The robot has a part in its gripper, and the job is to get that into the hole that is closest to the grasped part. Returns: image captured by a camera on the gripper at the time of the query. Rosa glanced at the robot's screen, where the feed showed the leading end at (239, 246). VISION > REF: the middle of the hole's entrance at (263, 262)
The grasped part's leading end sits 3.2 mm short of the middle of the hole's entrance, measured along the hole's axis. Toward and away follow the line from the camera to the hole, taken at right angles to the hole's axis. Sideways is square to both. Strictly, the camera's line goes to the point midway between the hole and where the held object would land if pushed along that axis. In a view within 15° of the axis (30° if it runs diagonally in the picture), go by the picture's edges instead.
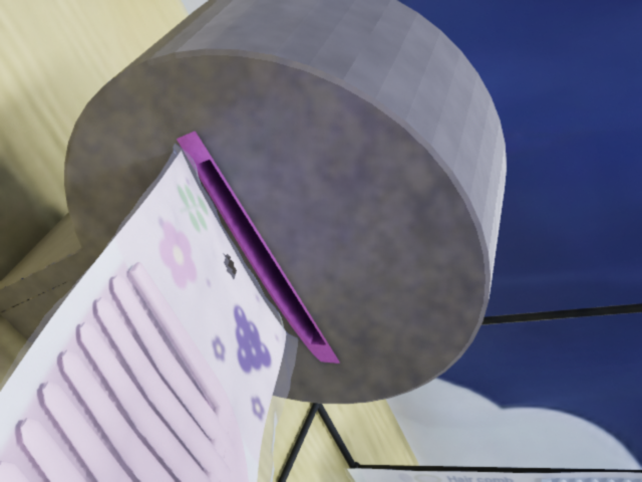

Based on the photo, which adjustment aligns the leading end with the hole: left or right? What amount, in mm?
7.7 mm right

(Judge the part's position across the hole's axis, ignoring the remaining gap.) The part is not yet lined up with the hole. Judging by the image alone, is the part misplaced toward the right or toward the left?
Toward the left

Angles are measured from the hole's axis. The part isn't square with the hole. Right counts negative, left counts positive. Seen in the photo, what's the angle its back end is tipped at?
-7.2°

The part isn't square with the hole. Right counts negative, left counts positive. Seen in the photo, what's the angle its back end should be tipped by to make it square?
7.2°

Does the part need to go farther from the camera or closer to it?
Farther from the camera, by 4.3 mm.

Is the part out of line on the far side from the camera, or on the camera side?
On the camera side, 4.3 mm.

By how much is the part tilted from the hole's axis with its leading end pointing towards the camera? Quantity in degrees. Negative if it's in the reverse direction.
-18.6

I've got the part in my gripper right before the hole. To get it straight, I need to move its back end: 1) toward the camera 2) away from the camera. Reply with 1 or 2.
2
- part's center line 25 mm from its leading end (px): (224, 296)
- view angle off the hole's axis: 46.8 degrees
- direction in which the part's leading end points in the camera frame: [0.03, -0.45, 0.89]
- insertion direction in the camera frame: [0.29, -0.62, 0.73]
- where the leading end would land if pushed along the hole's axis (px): (243, 239)
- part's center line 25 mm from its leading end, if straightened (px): (199, 312)
